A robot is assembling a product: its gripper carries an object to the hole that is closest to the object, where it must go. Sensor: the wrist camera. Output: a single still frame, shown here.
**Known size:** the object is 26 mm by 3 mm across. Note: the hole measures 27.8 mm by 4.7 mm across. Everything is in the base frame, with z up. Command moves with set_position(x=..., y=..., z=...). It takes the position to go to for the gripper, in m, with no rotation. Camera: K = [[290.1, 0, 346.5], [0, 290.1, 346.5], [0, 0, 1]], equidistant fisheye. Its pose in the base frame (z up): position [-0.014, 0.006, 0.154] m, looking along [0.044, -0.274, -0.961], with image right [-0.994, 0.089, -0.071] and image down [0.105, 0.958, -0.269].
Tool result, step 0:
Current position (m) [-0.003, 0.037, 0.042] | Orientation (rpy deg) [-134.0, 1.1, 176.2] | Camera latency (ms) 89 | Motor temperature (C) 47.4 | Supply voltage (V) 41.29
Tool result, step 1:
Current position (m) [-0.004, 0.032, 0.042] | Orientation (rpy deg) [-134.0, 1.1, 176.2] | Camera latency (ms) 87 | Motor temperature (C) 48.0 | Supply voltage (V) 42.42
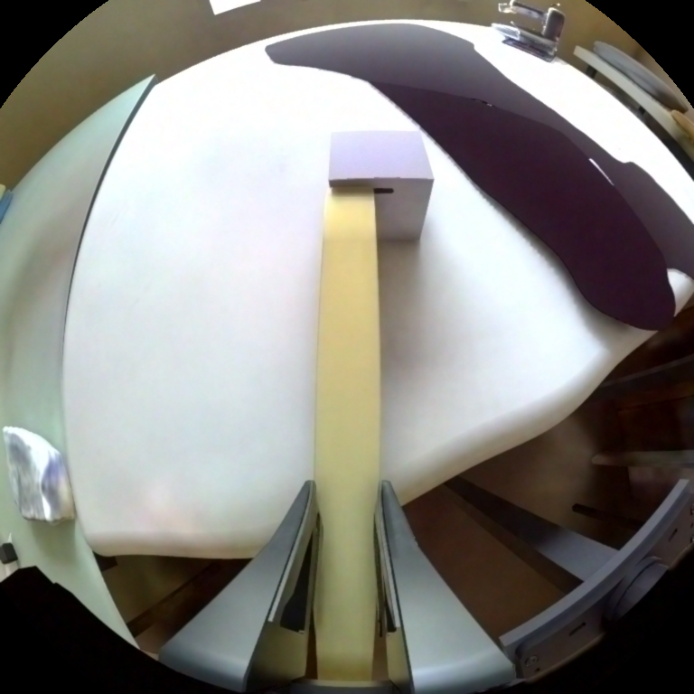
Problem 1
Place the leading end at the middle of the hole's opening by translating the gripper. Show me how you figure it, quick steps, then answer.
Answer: Now at [-0.004, 0.032, 0.042]
Move by [-0.011, 0.000, -0.003]
x: -0.004 - 0.011 = -0.015
y: 0.032 + 0.000 = 0.032
z: 0.042 - 0.003 = 0.039
So: set_position(x=-0.015, y=0.032, z=0.039)
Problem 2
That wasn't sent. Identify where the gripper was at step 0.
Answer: [-0.003, 0.037, 0.042]
